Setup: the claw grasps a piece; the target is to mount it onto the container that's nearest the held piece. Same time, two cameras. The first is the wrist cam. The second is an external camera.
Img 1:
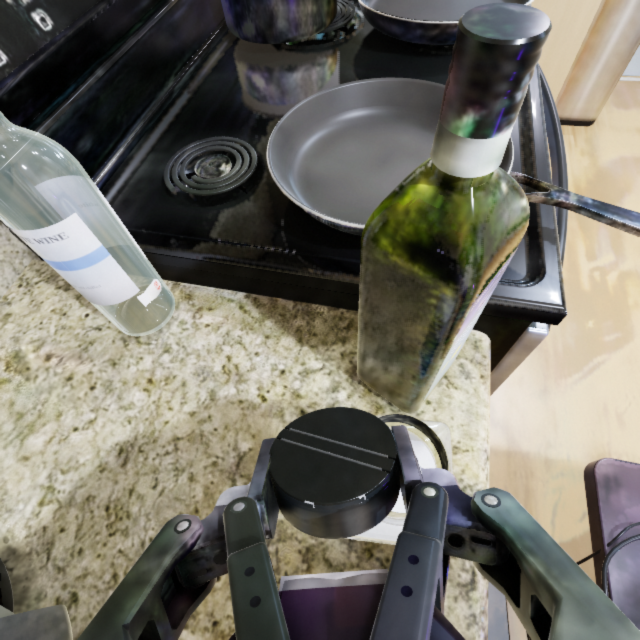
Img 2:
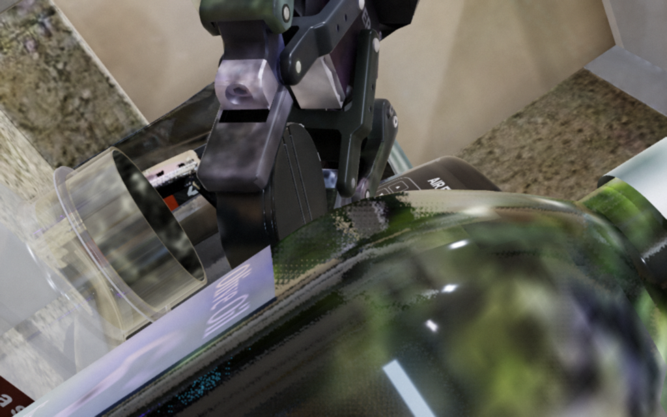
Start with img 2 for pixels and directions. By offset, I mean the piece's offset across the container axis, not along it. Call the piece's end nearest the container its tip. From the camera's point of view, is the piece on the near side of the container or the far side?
The far side.

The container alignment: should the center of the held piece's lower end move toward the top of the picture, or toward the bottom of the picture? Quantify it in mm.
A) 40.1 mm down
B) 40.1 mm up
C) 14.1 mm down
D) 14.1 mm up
D

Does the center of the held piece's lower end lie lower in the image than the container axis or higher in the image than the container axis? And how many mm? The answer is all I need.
lower, 14.1 mm

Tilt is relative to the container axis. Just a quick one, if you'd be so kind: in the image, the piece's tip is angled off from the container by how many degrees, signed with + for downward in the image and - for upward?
-26.6°

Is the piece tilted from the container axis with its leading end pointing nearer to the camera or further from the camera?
further
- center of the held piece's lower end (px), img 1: (337, 480)
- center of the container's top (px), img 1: (399, 460)
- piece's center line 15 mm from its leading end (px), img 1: (333, 455)
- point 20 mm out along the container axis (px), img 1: (404, 452)
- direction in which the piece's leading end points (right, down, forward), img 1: [0.14, 0.90, 0.41]
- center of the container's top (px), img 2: (160, 215)
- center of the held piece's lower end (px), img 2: (249, 207)
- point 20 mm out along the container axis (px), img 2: (214, 179)
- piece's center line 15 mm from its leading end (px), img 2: (290, 204)
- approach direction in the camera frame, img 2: [-0.83, 0.55, -0.02]
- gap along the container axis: 22.1 mm
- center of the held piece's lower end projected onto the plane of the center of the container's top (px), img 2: (196, 243)
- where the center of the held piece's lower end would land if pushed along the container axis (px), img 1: (338, 487)
